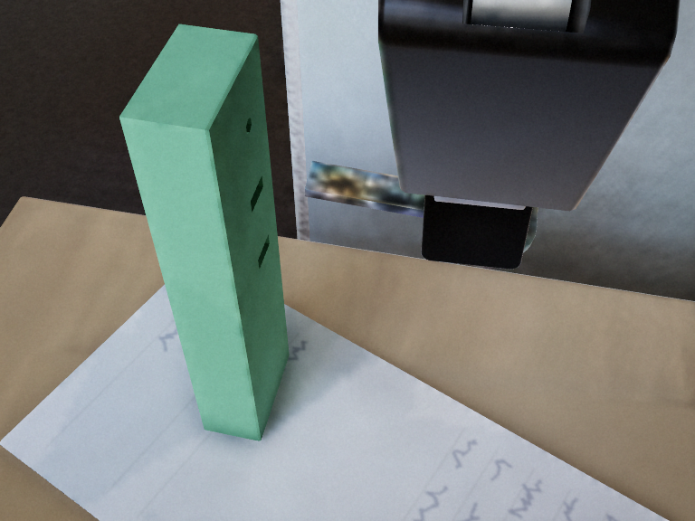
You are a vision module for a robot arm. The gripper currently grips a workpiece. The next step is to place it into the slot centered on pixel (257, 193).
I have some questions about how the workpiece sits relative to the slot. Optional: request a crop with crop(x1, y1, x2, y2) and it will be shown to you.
crop(220, 20, 470, 270)
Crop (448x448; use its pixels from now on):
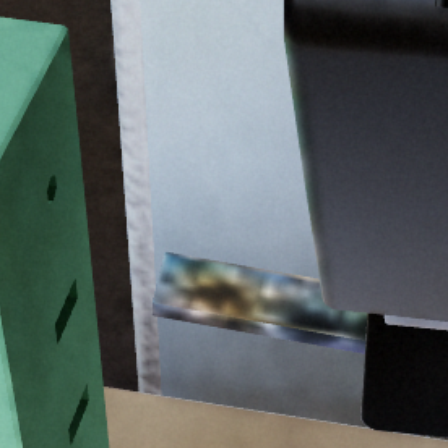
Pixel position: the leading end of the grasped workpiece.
[158, 283]
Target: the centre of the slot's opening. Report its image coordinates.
[66, 311]
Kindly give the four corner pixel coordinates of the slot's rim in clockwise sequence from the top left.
[75, 277], [77, 298], [57, 345], [54, 324]
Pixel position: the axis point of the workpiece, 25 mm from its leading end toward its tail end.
[348, 318]
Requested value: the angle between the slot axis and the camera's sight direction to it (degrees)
75 degrees
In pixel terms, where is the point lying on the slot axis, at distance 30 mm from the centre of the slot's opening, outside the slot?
[283, 346]
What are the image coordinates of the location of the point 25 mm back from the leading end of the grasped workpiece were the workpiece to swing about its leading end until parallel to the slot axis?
[348, 313]
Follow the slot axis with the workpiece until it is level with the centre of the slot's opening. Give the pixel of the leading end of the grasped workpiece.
[59, 267]
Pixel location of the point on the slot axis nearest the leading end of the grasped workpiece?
[161, 326]
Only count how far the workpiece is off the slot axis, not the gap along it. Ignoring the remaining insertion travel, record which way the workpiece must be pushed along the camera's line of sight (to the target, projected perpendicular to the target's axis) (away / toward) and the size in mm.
Away, 6.5 mm
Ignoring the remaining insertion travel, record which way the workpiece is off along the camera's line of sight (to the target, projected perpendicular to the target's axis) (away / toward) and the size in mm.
Toward, 6.5 mm
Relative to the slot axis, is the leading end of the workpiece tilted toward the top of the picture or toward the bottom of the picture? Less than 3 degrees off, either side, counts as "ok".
ok
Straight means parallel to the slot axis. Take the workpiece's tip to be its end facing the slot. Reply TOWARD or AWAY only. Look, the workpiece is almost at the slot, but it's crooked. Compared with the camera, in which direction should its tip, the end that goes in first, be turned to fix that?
AWAY
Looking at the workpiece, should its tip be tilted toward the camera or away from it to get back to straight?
away
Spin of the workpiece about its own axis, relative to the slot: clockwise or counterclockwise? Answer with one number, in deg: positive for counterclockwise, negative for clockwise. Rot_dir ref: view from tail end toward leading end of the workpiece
+10
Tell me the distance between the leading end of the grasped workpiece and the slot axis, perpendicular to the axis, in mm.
8.5 mm
